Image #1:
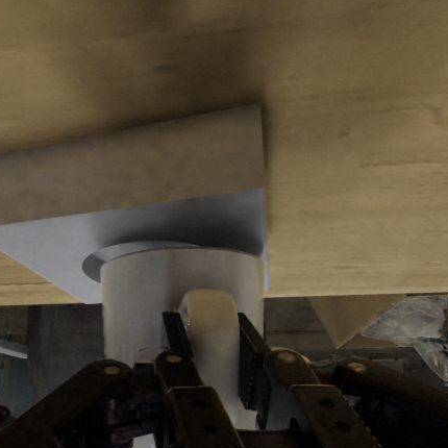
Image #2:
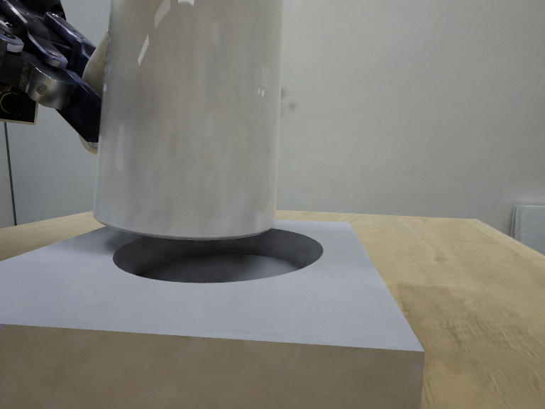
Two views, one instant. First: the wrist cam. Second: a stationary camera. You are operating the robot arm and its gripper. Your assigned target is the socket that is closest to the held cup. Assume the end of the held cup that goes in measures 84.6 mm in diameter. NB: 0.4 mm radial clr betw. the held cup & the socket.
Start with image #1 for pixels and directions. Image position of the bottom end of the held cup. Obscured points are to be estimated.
(181,269)
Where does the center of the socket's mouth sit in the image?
(154,270)
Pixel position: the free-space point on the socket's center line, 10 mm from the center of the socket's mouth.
(154,286)
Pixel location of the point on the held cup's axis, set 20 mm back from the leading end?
(181,307)
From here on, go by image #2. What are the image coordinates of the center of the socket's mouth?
(222,246)
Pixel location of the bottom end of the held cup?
(189,216)
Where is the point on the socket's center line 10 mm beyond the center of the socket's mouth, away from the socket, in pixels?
(222,223)
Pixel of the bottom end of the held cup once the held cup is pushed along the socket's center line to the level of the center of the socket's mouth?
(190,234)
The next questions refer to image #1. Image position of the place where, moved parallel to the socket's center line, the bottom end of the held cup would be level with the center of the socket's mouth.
(180,253)
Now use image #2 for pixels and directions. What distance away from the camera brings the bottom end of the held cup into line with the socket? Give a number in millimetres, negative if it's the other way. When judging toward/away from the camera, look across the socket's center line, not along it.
-26.0
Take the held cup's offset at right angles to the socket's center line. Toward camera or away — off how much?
26.0 mm away from the camera.
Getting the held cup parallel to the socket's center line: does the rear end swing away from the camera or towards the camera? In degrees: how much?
Away, 2.5 deg
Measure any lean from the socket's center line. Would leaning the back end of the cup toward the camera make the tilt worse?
Yes
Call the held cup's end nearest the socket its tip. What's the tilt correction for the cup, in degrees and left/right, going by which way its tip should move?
5.2° right
